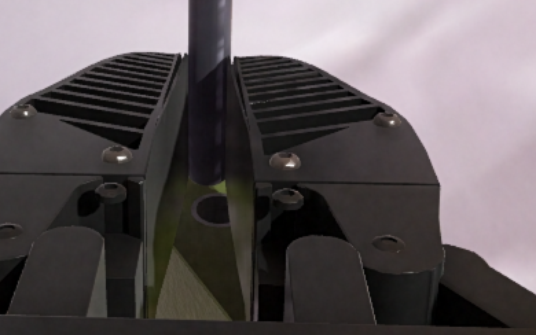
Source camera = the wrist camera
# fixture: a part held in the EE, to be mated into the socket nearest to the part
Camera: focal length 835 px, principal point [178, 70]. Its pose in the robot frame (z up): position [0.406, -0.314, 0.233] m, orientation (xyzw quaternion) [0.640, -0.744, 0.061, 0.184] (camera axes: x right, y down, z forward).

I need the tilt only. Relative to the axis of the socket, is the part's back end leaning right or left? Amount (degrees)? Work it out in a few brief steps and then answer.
Leading end at [207, 177]
30 mm back along its center line: [209, 41]
If it were straight, that would be at [208, 41]
The difference has a component of 0.8 px right
At about 5.43 px/mm, that's 0.8 / 5.43 = 0.1 mm
Its back end leans asin(0.1 / 30) = 0° that way
Final answer: 0 degrees
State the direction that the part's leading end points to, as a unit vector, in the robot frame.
[-0.96, 0.01, -0.28]
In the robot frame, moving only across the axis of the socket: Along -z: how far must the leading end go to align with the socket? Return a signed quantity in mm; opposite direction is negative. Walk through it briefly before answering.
Move right ≈ 2.4 mm, along [-0.12, -0.91, 0.39]
Move farther from the camera ≈ -3.9 mm, along [0.26, -0.41, -0.87]
z: 2.4 × 0.39 + -3.9 × -0.87 = 4.3 mm
Final answer: -4.3
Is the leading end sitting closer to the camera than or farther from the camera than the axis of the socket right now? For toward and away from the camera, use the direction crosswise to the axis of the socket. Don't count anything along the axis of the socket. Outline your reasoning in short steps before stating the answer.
Leading end at [207, 177], socket at [219, 209]
Gap along the axis ≈ 5.0 mm
Pushed straight in, it lands at [207, 197]
Its miss has a component of 11.7 px farther from the camera
Scale that way ≈ 2.97 px/mm
Offset = 11.7 / 2.97 = 3.9 mm
Final answer: Farther
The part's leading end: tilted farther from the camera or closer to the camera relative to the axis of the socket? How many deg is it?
1 degree closer
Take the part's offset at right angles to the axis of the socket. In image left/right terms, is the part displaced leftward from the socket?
Yes
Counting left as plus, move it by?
-2.4 mm
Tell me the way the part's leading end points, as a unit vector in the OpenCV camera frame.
[0.00, 0.89, 0.45]
